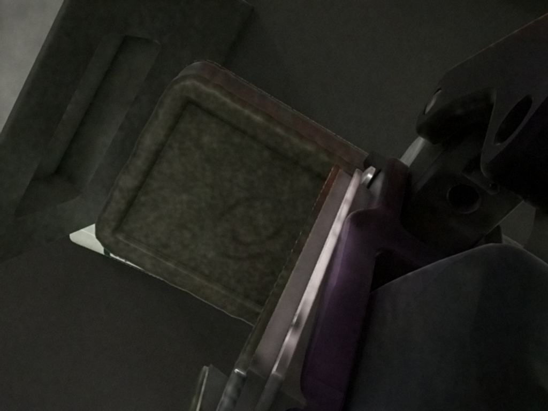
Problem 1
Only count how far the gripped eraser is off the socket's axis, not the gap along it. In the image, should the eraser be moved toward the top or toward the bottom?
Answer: Bottom
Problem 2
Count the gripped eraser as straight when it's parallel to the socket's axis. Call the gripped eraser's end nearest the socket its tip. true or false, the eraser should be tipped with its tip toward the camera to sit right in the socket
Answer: false
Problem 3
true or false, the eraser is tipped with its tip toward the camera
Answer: true
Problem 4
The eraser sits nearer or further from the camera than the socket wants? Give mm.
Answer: Nearer, 10 mm.
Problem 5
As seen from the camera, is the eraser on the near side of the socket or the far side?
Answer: near
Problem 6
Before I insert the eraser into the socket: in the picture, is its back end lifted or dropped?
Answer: Lifted
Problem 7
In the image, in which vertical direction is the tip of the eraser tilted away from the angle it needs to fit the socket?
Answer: Down
